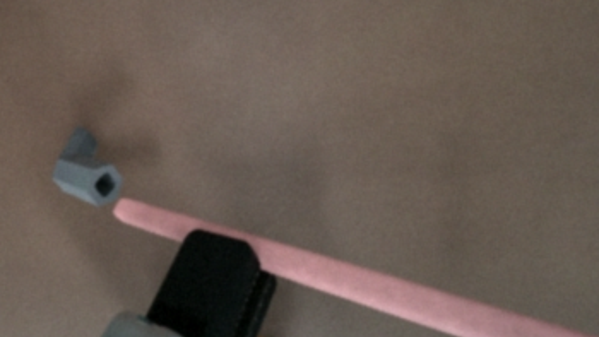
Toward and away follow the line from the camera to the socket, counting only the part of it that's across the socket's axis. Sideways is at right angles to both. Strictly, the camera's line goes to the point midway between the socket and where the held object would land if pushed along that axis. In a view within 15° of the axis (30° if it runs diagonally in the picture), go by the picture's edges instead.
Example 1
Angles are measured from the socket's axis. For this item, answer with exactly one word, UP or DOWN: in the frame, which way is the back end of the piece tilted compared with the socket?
UP
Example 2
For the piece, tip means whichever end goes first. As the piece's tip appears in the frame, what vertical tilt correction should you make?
Tip tilted up
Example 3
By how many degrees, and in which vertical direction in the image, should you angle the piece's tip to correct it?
3° up
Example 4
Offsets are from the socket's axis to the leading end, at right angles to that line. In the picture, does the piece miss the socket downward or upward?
It misses downward in the picture.
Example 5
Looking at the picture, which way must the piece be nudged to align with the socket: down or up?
Up
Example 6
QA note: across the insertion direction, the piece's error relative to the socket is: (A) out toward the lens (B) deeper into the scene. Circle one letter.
A
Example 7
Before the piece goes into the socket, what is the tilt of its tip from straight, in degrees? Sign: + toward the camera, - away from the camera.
+5°
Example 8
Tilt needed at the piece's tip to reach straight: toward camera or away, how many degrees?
Away, 5°
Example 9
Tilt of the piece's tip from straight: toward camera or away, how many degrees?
Toward, 5°
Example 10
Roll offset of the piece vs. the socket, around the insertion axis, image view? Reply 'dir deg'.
ccw 10
